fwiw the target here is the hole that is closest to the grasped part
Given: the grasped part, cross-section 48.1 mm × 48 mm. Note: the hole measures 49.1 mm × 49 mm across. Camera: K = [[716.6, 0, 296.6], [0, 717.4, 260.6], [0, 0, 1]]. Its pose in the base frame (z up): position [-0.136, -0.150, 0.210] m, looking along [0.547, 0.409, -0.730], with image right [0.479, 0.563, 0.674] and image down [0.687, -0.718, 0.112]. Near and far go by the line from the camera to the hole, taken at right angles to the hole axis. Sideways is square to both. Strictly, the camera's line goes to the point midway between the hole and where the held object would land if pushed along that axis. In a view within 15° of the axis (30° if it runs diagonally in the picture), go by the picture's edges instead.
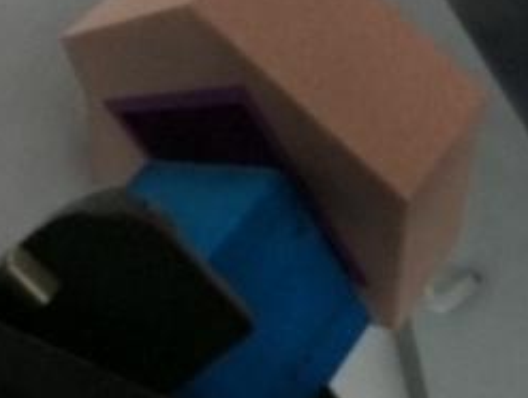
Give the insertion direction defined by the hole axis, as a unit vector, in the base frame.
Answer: [0.00, 1.00, 0.00]
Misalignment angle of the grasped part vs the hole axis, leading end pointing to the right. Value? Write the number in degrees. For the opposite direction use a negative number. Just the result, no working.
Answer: -1
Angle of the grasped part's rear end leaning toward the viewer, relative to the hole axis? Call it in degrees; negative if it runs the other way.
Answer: 0
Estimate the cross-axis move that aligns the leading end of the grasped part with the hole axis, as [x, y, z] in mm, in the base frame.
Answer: [-12.1, 0.0, -3.5]
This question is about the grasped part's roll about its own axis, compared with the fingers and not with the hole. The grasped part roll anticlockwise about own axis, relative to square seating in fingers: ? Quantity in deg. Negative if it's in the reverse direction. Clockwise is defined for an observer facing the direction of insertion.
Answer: -14
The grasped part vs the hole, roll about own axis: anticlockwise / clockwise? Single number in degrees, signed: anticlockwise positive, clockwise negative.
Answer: -3
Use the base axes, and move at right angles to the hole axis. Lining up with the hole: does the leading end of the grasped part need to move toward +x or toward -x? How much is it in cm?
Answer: 1.2 cm -x
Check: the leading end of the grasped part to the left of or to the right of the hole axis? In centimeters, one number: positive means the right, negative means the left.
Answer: 1.2
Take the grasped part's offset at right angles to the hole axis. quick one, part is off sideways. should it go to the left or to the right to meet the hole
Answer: to the left
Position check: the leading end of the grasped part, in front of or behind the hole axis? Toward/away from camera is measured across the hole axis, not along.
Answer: behind
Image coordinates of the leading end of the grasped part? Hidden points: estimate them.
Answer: (259, 237)
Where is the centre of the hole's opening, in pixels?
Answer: (232, 191)
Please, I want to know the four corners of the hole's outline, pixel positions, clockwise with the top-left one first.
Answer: (118, 112), (242, 102), (353, 274), (225, 252)
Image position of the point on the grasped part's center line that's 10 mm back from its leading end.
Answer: (235, 267)
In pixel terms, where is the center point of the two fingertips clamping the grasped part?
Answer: (212, 319)
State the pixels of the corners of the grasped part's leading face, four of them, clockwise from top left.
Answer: (147, 158), (282, 167), (375, 319), (244, 286)
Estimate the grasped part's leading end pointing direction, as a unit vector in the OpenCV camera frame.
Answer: [0.55, -0.72, 0.41]
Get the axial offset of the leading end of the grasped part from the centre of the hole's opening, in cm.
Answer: 0.3
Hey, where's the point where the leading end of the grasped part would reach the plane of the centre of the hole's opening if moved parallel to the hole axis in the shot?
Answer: (267, 228)
